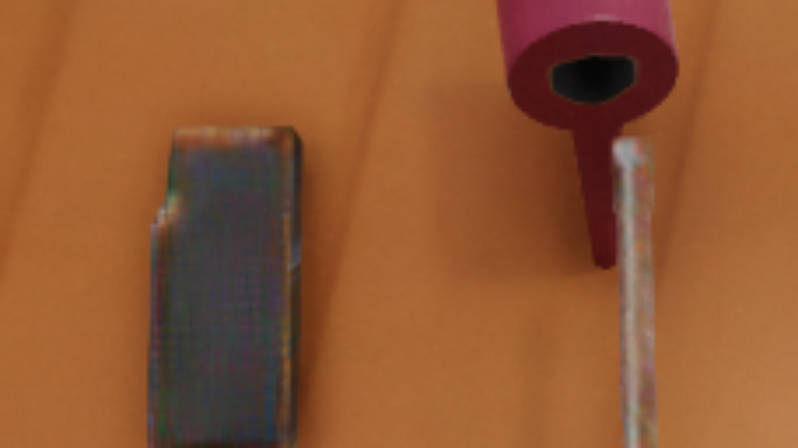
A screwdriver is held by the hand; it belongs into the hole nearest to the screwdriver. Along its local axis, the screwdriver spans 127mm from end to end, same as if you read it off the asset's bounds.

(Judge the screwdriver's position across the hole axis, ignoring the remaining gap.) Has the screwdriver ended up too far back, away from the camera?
Yes

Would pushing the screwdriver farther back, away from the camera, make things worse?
Yes

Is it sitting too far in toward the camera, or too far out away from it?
Too far out away from it

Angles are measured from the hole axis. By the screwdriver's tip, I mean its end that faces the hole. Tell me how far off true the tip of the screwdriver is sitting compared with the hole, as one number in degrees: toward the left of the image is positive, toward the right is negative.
-6°

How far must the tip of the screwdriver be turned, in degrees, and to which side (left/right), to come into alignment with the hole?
6 degrees, left

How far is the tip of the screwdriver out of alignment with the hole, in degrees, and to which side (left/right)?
6 degrees, right

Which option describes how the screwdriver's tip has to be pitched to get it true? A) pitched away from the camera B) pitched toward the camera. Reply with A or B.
B

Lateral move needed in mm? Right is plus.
-4 mm

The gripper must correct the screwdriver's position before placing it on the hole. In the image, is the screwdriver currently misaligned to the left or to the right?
To the right

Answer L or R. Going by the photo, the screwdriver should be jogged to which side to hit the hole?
L
